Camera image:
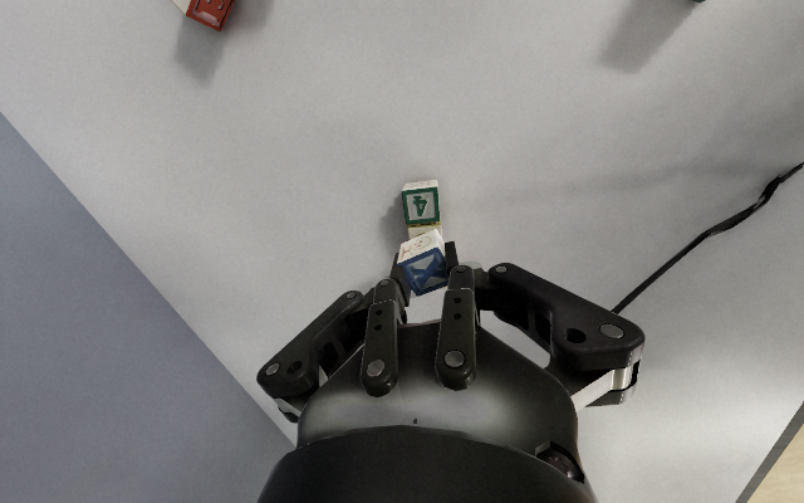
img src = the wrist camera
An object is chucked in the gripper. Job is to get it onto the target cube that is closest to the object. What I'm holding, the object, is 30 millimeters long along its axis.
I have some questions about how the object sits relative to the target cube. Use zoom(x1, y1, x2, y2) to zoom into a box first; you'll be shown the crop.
zoom(380, 190, 510, 320)
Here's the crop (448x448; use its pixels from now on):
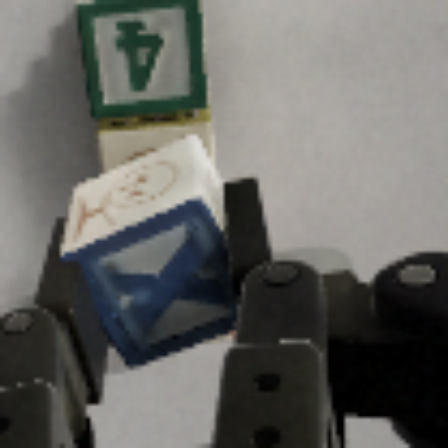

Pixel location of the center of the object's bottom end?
[162, 214]

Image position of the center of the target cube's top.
[156, 155]

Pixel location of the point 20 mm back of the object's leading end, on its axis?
[162, 261]

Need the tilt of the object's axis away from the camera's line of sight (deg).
27

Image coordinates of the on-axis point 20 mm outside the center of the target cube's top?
[153, 188]

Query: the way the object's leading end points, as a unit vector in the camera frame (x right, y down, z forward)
[0.10, -0.46, 0.88]

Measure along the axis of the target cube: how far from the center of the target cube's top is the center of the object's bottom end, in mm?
Unclear from this far: probably 20 to 42 mm. A closer look would help.

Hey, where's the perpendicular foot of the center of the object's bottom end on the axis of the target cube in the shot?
[152, 213]

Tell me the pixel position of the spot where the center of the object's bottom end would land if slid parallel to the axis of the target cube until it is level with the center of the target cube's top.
[165, 155]

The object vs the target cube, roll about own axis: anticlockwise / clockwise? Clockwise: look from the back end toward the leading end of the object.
anticlockwise

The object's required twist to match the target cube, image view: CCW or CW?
CW

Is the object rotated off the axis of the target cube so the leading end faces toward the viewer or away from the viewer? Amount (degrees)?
1° toward

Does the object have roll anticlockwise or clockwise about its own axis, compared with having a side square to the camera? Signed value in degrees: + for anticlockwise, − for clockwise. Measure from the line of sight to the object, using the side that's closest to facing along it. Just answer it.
27

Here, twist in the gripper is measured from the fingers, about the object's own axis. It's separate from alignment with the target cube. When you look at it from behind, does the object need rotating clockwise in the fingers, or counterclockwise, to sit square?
clockwise

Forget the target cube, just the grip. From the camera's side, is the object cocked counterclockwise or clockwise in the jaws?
counterclockwise
